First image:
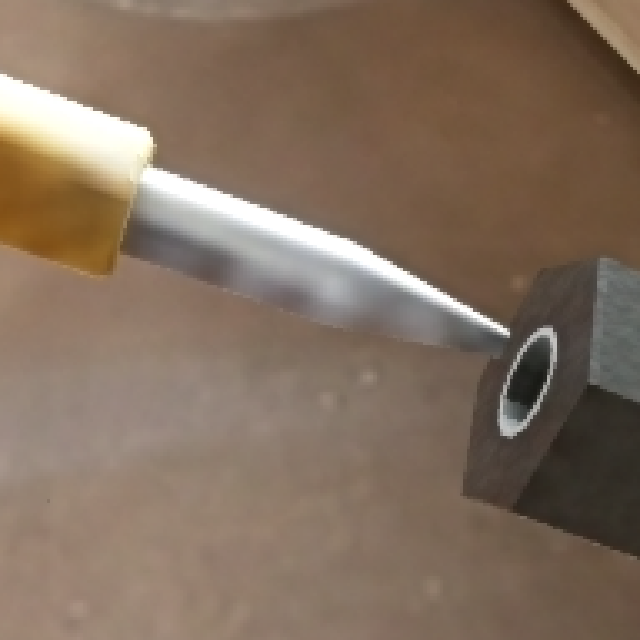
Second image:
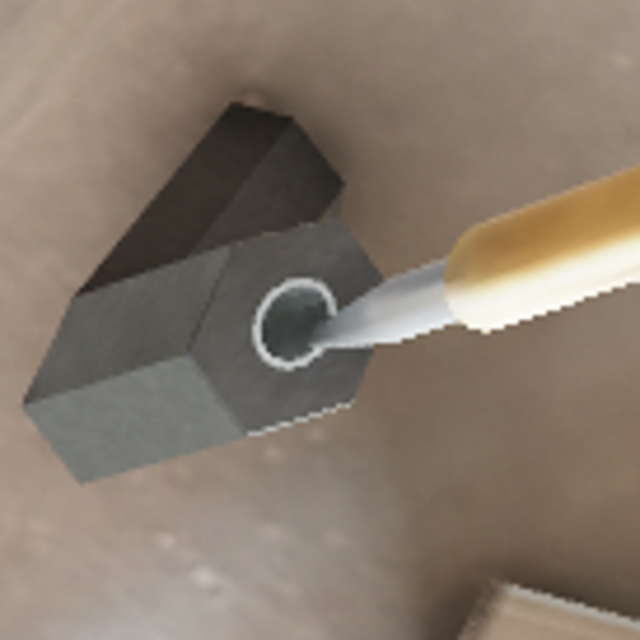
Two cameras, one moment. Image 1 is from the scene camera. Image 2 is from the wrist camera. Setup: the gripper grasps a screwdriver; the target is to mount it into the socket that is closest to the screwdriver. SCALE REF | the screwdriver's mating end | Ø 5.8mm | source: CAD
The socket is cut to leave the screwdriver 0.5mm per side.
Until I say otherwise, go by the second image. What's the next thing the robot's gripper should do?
Swing the screwdriver's rear end 4° toward the camera, pivoting on its leading end. Shift the screwdriver 2 mm up in the image and 1 mm toward the camera. Then slide it straight in.
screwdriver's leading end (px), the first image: [503, 344]
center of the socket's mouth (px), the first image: [526, 381]
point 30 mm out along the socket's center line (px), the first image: [94, 206]
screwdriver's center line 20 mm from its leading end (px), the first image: [220, 241]
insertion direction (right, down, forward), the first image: [0.88, 0.33, 0.34]
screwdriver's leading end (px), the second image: [317, 337]
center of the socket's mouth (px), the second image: [295, 323]
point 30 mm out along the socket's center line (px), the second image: [474, 266]
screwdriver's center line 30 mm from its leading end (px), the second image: [517, 265]
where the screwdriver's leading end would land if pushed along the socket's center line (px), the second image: [304, 341]
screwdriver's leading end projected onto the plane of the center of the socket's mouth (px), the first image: [532, 356]
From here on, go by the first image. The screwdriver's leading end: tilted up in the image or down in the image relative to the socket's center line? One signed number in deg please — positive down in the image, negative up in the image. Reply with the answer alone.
-2
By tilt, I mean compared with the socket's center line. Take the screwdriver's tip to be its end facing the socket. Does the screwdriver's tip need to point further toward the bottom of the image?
Yes
